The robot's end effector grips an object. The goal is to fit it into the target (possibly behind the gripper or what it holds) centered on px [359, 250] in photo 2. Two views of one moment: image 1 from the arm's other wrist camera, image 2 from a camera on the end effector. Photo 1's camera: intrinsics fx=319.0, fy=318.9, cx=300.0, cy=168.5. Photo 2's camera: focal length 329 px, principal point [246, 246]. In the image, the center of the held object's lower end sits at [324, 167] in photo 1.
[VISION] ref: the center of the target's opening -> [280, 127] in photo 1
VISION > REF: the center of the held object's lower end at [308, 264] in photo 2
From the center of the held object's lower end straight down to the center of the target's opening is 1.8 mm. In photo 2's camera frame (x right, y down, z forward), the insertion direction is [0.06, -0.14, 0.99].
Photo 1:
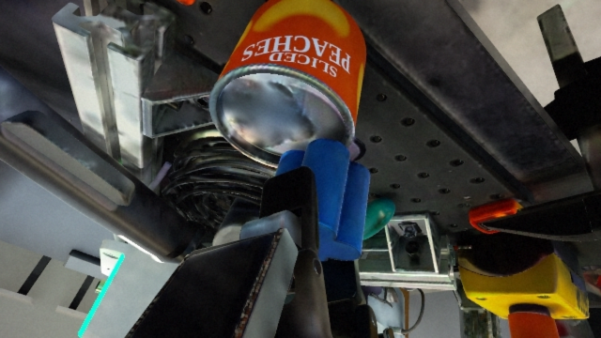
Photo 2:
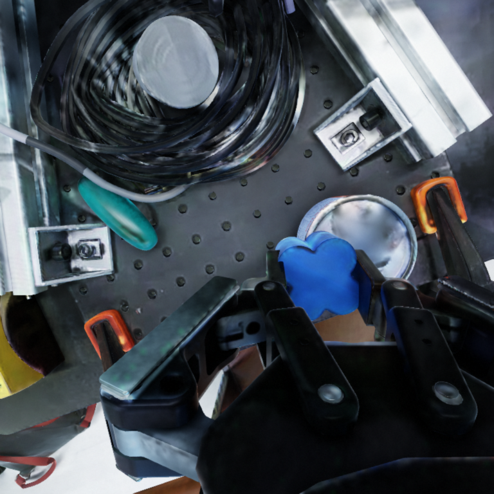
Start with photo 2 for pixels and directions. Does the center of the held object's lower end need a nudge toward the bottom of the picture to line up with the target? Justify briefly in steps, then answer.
Leading end at [308, 264], target at [359, 250]
Gap along the axis ≈ 1.8 mm
Pushed straight in, it lands at [308, 264]
Its miss has a component of 14.0 px toward the bottom of the picture
Scale that way ≈ 1.69 px/mm
Offset = 14.0 / 1.69 = 8.3 mm
Answer: no
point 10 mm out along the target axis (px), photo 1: [274, 144]
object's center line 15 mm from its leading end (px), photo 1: [319, 193]
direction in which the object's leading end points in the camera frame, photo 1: [0.22, -0.79, 0.57]
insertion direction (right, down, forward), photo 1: [0.21, -0.80, 0.57]
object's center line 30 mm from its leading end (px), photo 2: [316, 276]
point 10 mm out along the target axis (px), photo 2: [364, 253]
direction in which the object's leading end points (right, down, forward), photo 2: [0.05, -0.14, 0.99]
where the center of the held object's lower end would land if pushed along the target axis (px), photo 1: [325, 164]
